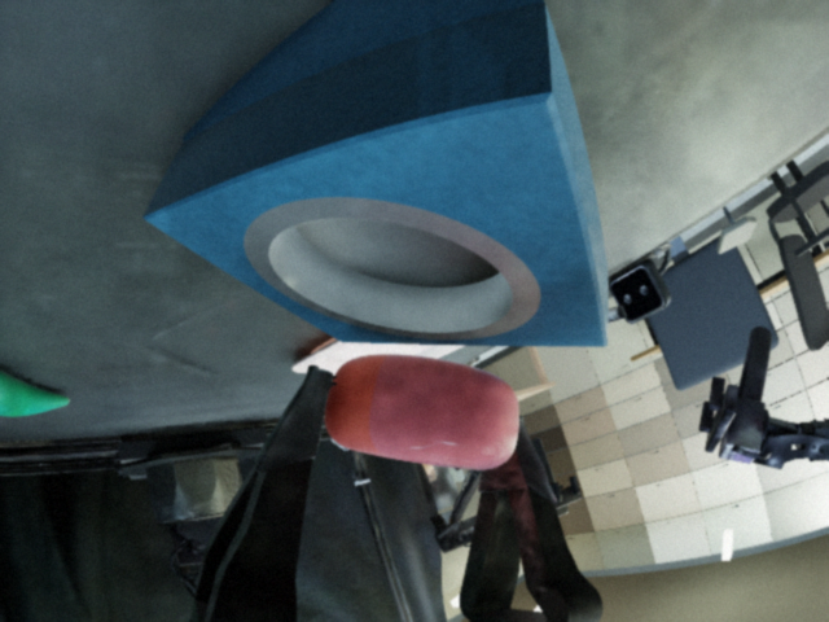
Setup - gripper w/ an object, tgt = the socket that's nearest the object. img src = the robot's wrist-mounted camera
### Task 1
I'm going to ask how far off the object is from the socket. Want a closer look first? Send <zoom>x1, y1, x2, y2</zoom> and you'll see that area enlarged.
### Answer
<zoom>170, 90, 620, 540</zoom>
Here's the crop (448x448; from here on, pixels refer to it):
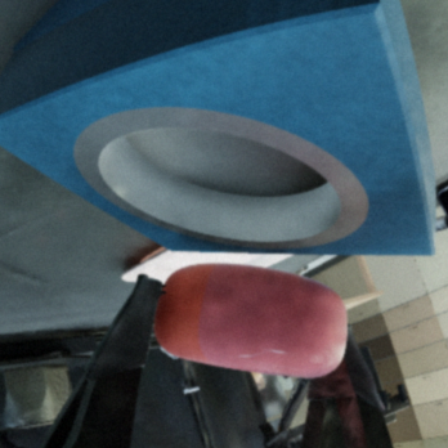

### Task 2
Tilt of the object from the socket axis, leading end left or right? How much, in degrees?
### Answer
1 deg left

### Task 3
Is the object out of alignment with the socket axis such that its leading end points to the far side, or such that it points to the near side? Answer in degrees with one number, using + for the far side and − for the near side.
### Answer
+1

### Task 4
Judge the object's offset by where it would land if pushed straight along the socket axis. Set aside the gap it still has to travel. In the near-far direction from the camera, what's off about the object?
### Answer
It's too far from the camera.
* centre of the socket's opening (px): (216, 198)
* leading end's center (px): (257, 285)
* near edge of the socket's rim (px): (218, 131)
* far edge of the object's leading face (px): (250, 299)
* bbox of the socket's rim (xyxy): [98, 127, 341, 241]
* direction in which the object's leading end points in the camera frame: [0.16, -0.92, 0.37]
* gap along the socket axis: 14 mm
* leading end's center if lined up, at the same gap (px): (205, 249)
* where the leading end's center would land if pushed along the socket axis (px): (264, 243)
